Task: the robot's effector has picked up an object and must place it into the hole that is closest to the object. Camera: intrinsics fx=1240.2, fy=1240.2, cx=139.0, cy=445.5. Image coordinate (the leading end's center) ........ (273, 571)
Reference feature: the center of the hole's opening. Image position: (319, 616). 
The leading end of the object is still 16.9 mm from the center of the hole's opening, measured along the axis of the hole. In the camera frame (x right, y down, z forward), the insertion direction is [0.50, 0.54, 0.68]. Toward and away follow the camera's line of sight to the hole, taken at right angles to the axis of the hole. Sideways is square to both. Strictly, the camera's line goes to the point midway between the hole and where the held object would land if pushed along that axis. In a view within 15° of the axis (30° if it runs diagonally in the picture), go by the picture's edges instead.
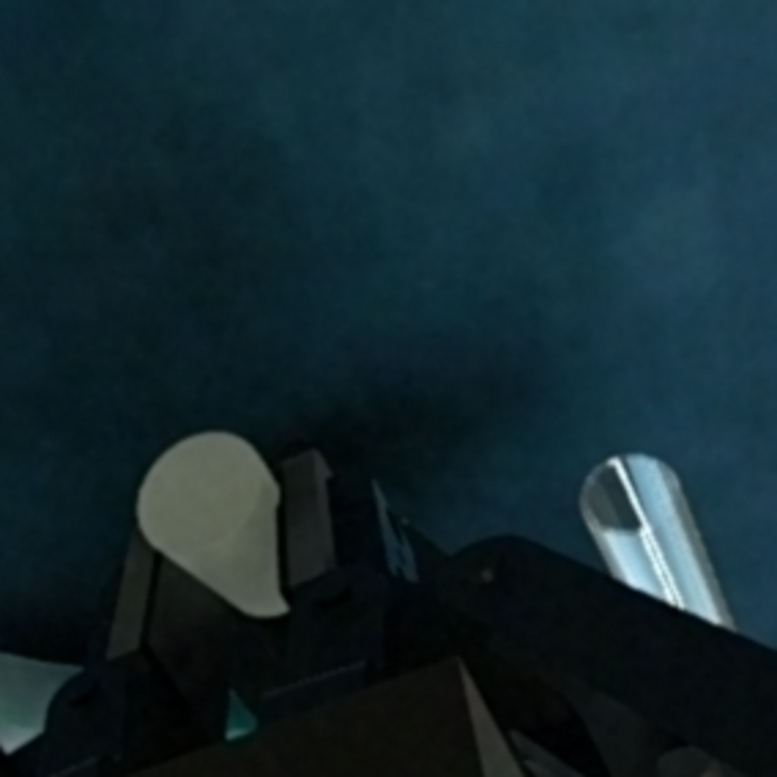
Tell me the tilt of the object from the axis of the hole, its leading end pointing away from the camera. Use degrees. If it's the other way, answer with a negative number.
4
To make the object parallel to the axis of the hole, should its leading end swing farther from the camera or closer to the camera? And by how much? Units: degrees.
Closer, 4°
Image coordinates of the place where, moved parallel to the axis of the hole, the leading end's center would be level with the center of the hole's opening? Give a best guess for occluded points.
(316, 619)
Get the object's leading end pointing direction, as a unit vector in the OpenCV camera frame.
[0.47, 0.50, 0.73]
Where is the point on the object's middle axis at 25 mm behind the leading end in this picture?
(204, 498)
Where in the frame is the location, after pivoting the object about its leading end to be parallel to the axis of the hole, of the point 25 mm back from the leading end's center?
(199, 490)
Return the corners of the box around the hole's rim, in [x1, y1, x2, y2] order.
[262, 560, 380, 674]
